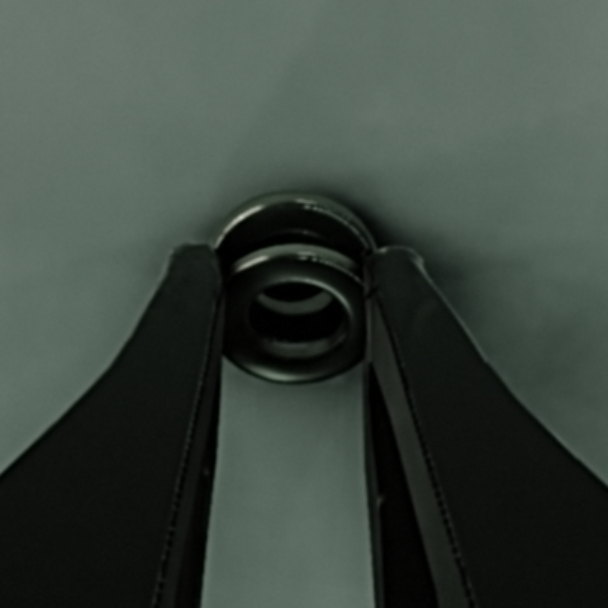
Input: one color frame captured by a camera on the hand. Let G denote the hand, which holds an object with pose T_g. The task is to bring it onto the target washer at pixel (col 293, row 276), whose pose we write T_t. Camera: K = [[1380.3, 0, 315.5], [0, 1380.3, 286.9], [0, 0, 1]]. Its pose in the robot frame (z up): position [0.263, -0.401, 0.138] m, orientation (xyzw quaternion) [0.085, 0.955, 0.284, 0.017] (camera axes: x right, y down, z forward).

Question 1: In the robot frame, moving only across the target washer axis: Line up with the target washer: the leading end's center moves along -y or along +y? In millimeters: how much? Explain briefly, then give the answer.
Move right ≈ -0.2 mm, along [-0.98, 0.18, 0.00]
Move to the far side ≈ -1.9 mm, along [0.18, 0.98, 0.00]
y: -0.2 × 0.18 + -1.9 × 0.98 = -1.9 mm
Final answer: -y, 1.9 mm
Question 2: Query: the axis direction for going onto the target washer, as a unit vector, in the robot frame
[0.00, 0.00, -1.00]
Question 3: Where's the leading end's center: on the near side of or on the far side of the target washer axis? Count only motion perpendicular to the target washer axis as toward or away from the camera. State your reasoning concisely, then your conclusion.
Leading end at (295, 311), target washer at (293, 276)
Gap along the axis ≈ 4.4 mm
Pushed straight on, it lands at (295, 290)
Its miss has a component of 14.1 px to the far side
Scale that way ≈ 7.33 px/mm
Offset = 14.1 / 7.33 = 1.9 mm
Final answer: far side
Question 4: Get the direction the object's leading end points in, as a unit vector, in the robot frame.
[-0.03, -0.12, -0.99]
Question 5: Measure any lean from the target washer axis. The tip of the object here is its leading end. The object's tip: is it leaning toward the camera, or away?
toward
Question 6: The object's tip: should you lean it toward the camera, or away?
away
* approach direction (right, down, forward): [-0.02, -0.55, 0.84]
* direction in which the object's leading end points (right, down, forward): [-0.01, -0.64, 0.77]
